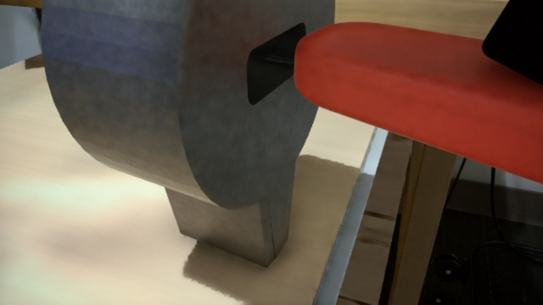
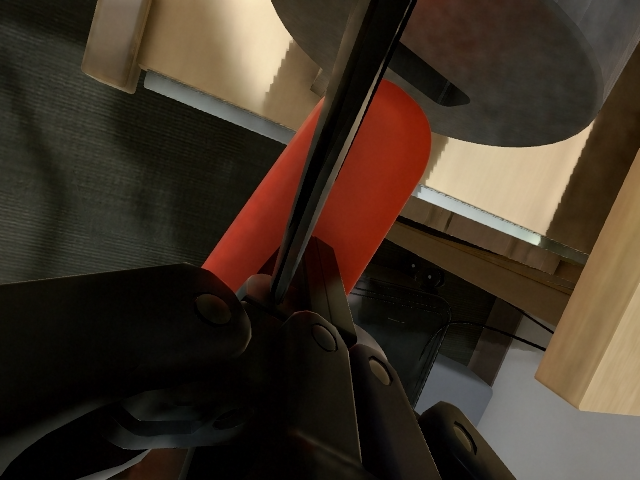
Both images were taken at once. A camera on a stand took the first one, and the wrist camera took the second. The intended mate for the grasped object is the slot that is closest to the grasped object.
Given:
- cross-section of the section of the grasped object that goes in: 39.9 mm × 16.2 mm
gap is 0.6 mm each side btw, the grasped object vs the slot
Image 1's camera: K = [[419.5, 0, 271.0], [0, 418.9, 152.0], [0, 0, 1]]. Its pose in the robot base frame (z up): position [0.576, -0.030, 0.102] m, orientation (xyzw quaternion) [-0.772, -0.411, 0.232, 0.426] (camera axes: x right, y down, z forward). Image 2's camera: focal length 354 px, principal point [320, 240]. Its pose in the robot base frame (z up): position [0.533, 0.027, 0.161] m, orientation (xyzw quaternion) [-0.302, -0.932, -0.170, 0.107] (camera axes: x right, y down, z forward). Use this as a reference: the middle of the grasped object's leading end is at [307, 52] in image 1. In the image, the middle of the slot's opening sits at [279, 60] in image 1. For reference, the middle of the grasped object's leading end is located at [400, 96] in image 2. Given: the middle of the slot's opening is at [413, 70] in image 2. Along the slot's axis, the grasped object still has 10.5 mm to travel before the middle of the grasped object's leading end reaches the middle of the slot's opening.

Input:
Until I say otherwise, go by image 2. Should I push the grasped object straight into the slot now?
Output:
Not yet. Tilt the grasped object's tail end 6.7° right, pivoting on its leading end. Turn it 2.1° clockwise, as seen from its tail end. Shift the grasped object 5.4 mm away from the camera. Then slide it straight in.
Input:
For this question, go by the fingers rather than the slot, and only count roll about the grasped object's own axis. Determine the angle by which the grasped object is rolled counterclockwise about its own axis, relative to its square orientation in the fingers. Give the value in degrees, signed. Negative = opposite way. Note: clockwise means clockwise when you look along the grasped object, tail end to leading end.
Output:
1.3
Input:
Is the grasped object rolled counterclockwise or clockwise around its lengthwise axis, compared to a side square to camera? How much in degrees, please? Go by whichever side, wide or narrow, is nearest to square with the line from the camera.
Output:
Clockwise, 19.1°
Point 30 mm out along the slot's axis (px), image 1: [370, 76]
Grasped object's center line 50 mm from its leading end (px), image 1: [481, 93]
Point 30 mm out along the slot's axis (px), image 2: [368, 158]
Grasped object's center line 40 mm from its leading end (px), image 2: [325, 208]
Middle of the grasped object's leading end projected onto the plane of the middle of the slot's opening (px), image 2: [416, 63]
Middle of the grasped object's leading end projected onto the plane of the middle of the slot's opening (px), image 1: [276, 47]
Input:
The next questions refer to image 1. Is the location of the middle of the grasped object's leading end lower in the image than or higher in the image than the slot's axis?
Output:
Higher
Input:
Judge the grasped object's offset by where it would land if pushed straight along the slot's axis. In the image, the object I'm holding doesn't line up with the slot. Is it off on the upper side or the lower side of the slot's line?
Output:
upper
